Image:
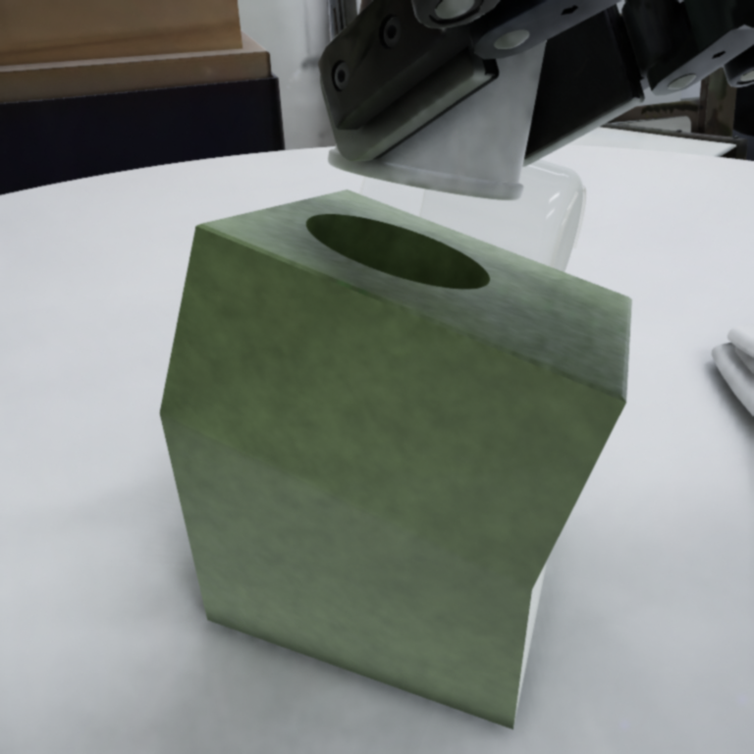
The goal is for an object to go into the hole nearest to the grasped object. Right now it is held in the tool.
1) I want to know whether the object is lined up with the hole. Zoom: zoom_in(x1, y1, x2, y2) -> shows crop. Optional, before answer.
zoom_in(230, 50, 550, 370)
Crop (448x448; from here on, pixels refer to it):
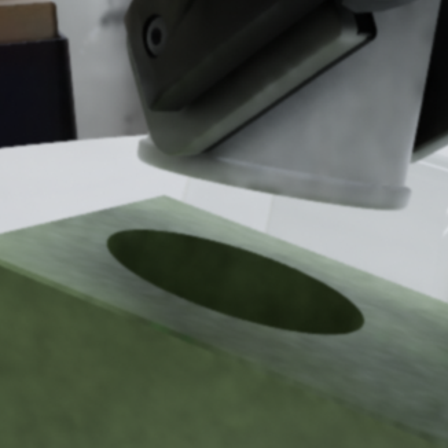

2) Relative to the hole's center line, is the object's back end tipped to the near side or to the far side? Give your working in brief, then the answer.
If it were straight, the object would be seen about 81° from end-on
It's seen about 86° from end-on
Its back end leans 86 - 81 = 5° to the far side, so its leading end points to the near side
=> Far side

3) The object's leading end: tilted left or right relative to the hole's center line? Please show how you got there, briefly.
Leading end at (270, 186)
10 mm back along its center line: (284, 122)
If it were straight, that would be at (290, 124)
The difference has a component of 6.9 px left
At about 6.4 px/mm, that's 6.9 / 6.4 = 1.1 mm
Its back end leans asin(1.1 / 10) = 6° that way, so its leading end points right
=> Right

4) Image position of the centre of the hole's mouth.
(237, 278)

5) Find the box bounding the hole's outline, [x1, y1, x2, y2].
[107, 229, 363, 334]

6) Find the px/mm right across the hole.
6.0

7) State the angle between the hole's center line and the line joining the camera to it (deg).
76

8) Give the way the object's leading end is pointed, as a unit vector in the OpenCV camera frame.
[-0.19, 0.92, 0.33]

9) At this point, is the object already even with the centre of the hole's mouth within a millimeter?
No

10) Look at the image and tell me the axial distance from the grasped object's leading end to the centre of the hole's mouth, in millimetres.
15.9

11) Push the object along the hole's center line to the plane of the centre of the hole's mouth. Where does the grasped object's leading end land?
(240, 279)
